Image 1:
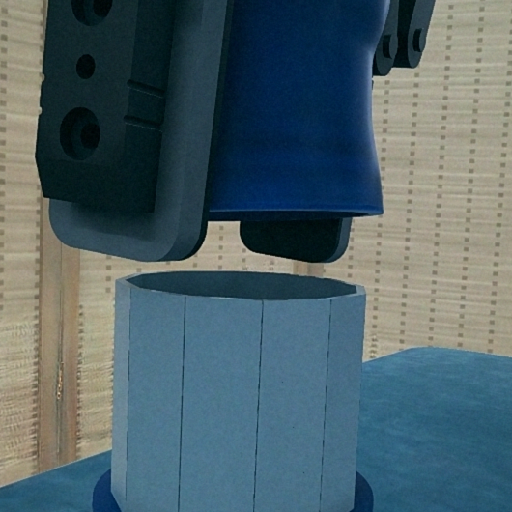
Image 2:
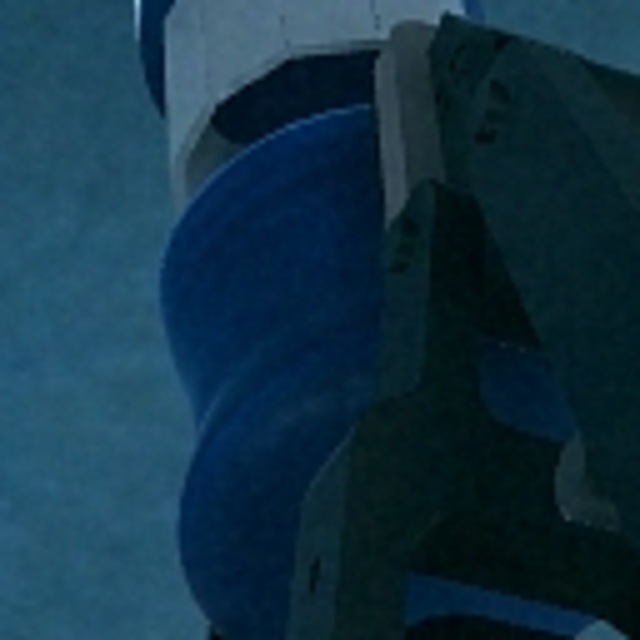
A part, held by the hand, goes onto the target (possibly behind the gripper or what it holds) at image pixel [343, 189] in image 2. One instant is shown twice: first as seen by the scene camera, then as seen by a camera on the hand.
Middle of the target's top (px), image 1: (244, 282)
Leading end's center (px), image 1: (244, 216)
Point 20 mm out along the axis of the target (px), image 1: (249, 159)
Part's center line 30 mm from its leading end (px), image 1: (240, 36)
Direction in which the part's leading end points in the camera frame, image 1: [0.02, 1.00, 0.05]
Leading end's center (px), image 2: (366, 276)
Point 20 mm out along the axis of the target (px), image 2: (364, 294)
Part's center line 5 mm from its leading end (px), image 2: (375, 305)
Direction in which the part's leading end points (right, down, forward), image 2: [-0.17, -0.51, 0.85]
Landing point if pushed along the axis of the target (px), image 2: (355, 221)
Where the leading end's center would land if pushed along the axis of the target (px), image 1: (241, 279)
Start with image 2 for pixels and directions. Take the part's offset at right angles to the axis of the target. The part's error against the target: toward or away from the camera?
Away
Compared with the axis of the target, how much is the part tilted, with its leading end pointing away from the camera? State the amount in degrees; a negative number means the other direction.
-3
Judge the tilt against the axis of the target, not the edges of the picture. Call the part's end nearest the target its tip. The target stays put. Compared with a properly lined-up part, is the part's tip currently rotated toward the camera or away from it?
The tip is rotated 3° toward the camera.
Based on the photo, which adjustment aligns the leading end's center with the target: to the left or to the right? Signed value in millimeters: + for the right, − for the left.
-0.6
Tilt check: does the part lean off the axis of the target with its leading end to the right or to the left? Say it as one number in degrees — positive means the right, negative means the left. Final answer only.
-4
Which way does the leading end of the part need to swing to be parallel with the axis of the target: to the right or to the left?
Right
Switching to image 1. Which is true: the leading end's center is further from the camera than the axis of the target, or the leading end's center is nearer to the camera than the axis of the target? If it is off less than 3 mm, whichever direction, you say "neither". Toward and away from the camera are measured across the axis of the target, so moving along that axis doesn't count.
Further
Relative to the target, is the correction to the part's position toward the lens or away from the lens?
Toward the lens
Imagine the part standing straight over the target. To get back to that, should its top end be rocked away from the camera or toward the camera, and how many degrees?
Toward the camera, 3 degrees.
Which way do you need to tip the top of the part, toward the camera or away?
toward
